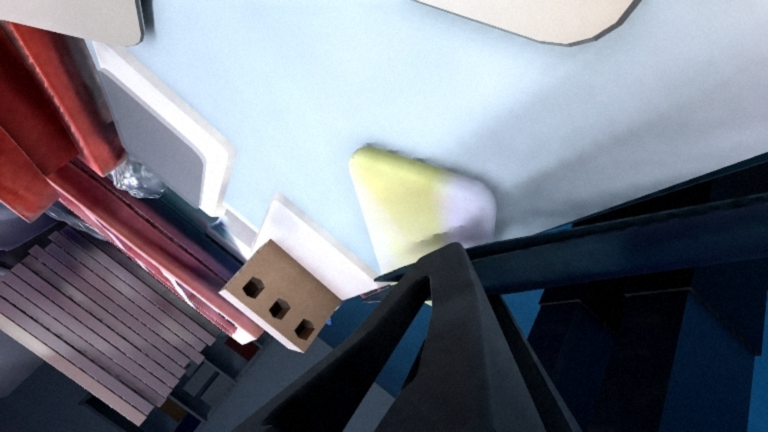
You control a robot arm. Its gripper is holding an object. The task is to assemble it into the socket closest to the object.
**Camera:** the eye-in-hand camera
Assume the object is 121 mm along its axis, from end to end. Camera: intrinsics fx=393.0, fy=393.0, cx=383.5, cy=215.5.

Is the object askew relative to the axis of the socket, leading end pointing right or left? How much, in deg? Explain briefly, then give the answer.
Leading end at (368, 289)
50 mm back along its center line: (480, 271)
If it were straight, that would be at (452, 278)
The difference has a component of 31.4 px right
At about 2.99 px/mm, that's 31.4 / 2.99 = 10.5 mm
Its tail end leans asin(10.5 / 50) = 12° that way, so its leading end points left
Final answer: 12 deg left

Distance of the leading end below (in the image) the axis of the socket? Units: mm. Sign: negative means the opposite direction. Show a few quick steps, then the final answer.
Leading end at (368, 289), socket at (279, 309)
Gap along the axis ≈ 140.8 mm
Pushed straight in, it lands at (278, 302)
Its miss has a component of 7.0 px up in the image
Scale that way ≈ 1.53 px/mm
Offset = 7.0 / 1.53 = 4.6 mm
Final answer: -4.6

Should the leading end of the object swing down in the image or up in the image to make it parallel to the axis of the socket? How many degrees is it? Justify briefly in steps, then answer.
Leading end at (368, 289)
50 mm back along its center line: (480, 271)
If it were straight, that would be at (452, 278)
The difference has a component of 8.8 px up in the image
At about 3.8 px/mm, that's 8.8 / 3.8 = 2.3 mm
Its tail end leans asin(2.3 / 50) = 3° that way, so its leading end points down in the image
Final answer: 3 deg up

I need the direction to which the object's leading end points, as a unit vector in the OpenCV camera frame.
[-0.64, 0.24, 0.73]

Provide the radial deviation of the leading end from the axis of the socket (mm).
4.6
